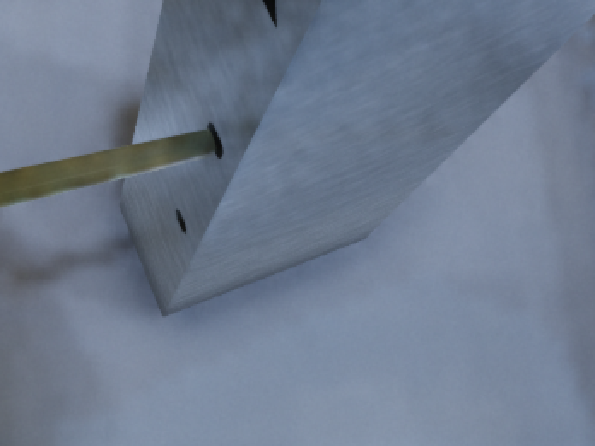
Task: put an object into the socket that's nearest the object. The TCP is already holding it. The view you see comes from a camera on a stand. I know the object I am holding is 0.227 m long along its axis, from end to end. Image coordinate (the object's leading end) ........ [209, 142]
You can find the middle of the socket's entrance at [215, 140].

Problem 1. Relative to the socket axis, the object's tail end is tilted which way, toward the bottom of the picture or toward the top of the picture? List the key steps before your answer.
Leading end at [209, 142]
20 mm back along its center line: [88, 170]
If it were straight, that would be at [87, 185]
The difference has a component of 13.5 px toward the top of the picture
At about 6.79 px/mm, that's 13.5 / 6.79 = 2.0 mm
Its tail end leans asin(2.0 / 20) = 6° that way, so its leading end points toward the bottom of the picture
Answer: Up

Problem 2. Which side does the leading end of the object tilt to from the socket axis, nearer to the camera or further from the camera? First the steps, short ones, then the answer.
If it were straight, the object would be seen about 75° from end-on
It's seen about 64° from end-on
Its tail end leans 75 - 64 = 11° nearer to the camera, so its leading end points further from the camera
Answer: Further
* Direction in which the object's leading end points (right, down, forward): [0.90, -0.16, 0.41]
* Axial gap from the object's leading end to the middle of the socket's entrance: 1.8 mm
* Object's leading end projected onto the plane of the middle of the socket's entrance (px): [219, 139]
